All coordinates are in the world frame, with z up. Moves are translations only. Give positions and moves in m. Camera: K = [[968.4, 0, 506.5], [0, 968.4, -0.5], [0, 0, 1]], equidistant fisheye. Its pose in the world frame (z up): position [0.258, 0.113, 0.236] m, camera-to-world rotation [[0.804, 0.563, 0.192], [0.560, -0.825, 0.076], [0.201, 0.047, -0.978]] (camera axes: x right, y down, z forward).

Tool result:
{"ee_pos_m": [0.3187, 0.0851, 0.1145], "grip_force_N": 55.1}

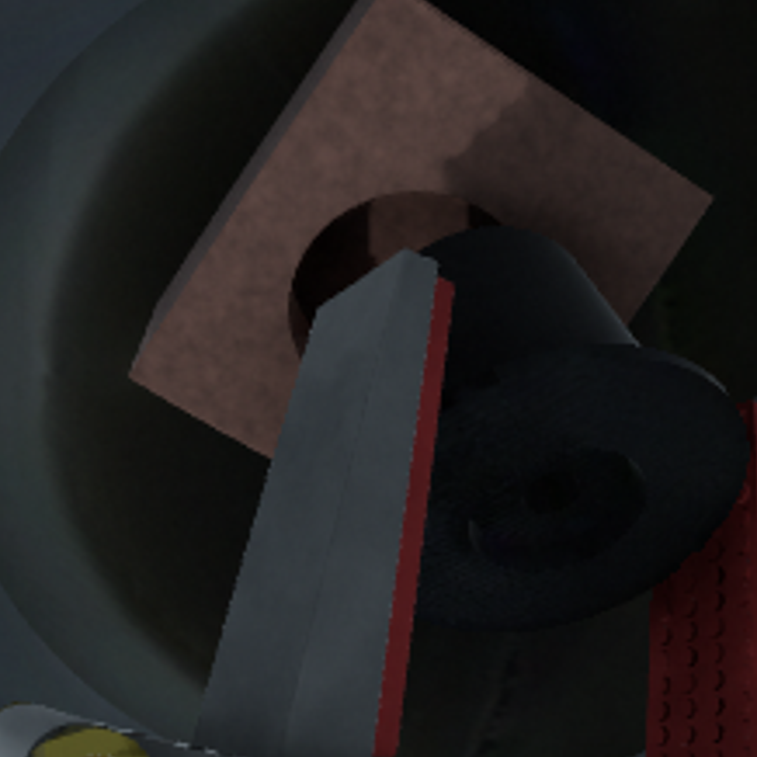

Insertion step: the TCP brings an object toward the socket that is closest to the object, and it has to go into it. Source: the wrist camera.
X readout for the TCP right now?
0.3187

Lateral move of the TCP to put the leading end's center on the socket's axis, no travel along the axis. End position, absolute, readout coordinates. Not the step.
[0.3103, 0.0786, 0.1145]
